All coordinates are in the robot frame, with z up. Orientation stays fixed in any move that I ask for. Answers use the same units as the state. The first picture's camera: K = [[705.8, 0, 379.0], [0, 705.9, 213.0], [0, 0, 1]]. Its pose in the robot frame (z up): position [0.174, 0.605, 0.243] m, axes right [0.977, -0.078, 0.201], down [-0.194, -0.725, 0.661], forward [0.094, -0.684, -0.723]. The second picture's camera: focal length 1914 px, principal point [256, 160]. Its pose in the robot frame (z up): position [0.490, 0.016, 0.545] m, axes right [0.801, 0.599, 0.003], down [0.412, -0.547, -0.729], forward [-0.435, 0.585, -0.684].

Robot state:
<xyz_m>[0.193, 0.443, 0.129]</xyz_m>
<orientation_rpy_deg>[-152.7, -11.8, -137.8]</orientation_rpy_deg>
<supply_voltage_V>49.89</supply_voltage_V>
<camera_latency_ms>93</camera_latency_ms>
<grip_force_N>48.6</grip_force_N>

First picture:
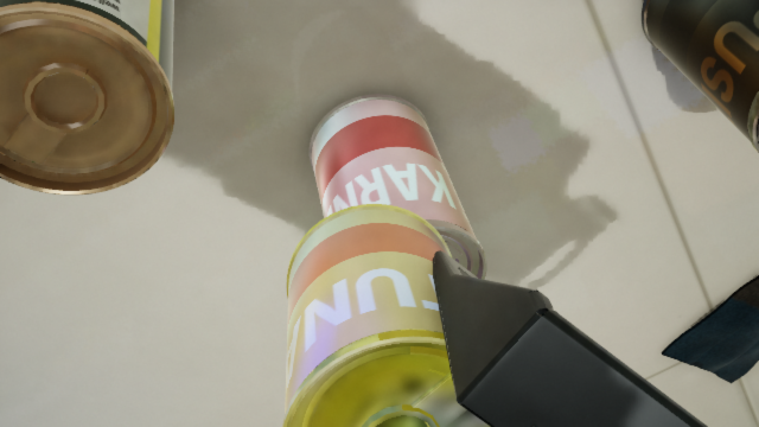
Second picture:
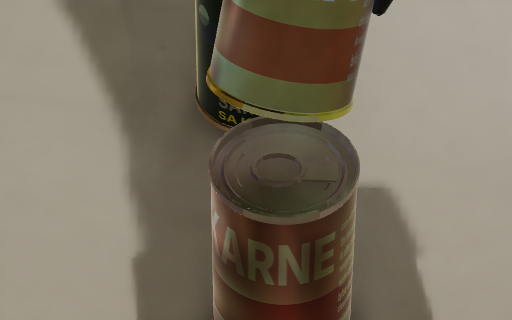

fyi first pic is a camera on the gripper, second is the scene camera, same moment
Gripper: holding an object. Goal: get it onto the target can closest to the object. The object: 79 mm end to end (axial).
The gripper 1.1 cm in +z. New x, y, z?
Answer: [0.193, 0.443, 0.140]
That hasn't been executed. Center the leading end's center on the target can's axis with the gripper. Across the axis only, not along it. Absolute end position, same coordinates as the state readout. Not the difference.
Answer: [0.209, 0.424, 0.129]
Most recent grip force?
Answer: 48.6 N
